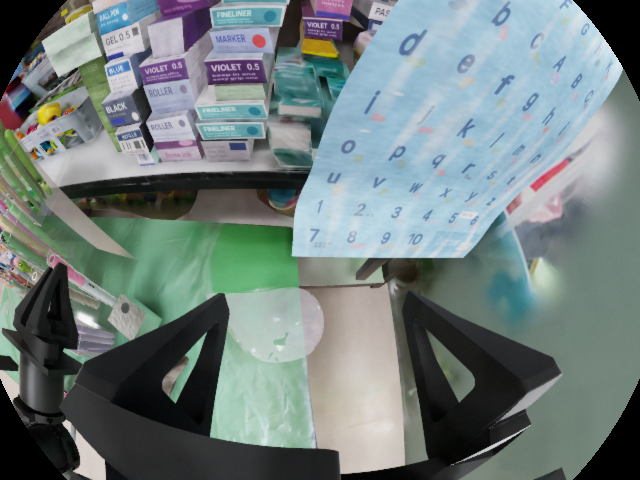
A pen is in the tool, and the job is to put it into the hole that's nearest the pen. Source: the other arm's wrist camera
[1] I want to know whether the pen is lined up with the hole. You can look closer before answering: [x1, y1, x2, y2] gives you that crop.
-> [60, 270, 160, 370]
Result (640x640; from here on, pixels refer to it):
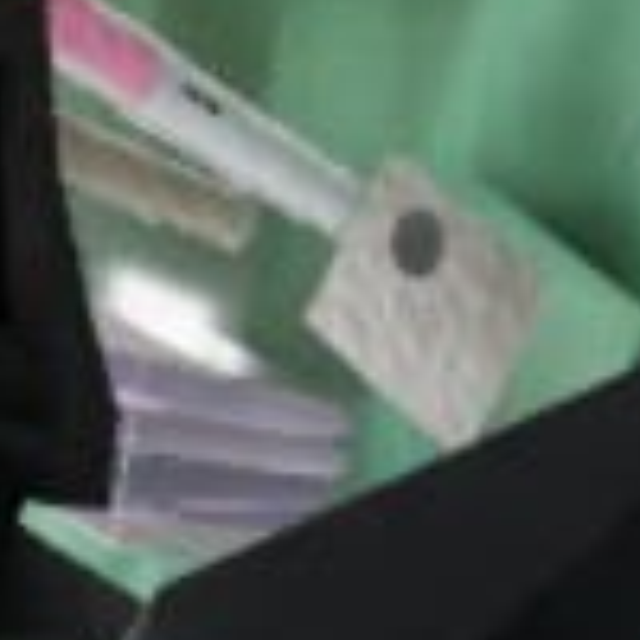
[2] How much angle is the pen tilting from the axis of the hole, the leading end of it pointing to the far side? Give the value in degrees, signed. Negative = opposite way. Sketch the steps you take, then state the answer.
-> Leading end at (344, 206)
50 mm back along its center line: (222, 130)
If it were straight, that would be at (210, 149)
The difference has a component of 6.1 px to the near side
At about 3.24 px/mm, that's 6.1 / 3.24 = 1.9 mm
Its rear end leans asin(1.9 / 50) = 2° that way, so its leading end points to the far side
So: 2
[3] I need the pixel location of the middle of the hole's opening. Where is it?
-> (417, 243)
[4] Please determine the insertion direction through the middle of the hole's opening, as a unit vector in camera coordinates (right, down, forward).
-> [-0.16, 0.43, 0.89]
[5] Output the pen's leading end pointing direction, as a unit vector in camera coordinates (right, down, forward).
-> [-0.20, 0.50, 0.84]
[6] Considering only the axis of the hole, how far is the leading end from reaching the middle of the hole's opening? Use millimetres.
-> Hard to tell from this far: roughly 7 to 50 mm. A closer look would settle it.
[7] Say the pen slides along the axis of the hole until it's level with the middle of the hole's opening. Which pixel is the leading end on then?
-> (417, 235)
